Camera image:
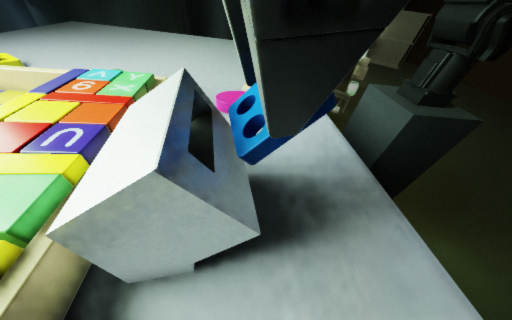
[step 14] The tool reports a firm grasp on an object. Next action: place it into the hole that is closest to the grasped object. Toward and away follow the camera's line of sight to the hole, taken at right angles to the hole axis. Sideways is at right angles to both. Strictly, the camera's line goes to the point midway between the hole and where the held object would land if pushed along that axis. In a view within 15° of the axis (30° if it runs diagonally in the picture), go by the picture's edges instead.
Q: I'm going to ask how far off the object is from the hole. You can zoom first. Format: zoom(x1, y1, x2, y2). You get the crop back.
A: zoom(140, 70, 310, 240)
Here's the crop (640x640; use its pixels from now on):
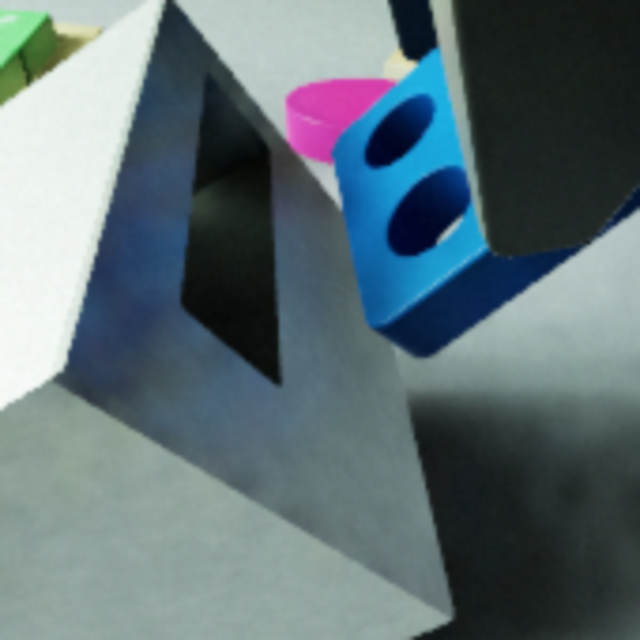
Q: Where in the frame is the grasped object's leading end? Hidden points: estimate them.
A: [365, 242]
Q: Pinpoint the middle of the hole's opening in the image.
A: [237, 203]
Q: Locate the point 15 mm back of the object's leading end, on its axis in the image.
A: [448, 173]
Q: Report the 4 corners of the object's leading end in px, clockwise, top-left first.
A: [327, 146], [364, 180], [414, 368], [365, 334]
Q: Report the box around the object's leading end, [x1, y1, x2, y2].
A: [327, 146, 414, 368]
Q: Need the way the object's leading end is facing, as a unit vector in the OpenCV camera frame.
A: [-0.77, 0.55, 0.32]
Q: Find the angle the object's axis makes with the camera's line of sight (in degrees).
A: 72°
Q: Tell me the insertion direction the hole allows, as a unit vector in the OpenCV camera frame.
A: [-0.87, 0.46, 0.20]
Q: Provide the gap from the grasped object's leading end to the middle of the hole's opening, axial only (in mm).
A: 7.6 mm
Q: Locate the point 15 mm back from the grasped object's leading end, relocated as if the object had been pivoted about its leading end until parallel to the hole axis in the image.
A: [459, 187]
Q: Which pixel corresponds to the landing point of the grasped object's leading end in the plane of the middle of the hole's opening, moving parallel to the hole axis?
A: [319, 268]
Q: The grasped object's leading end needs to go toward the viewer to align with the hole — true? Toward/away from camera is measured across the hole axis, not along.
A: Yes
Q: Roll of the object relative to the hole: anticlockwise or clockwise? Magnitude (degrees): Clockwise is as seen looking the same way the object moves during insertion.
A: Anticlockwise, 1°
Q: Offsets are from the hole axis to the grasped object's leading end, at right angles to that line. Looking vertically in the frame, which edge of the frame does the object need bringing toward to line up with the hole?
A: The top edge
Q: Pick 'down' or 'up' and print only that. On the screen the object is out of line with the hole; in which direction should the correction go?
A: up
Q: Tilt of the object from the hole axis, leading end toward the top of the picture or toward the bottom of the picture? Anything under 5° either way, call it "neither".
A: Down
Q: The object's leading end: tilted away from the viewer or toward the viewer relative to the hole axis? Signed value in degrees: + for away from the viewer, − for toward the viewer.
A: 5
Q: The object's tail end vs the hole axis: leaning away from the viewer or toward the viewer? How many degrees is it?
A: Toward, 5°
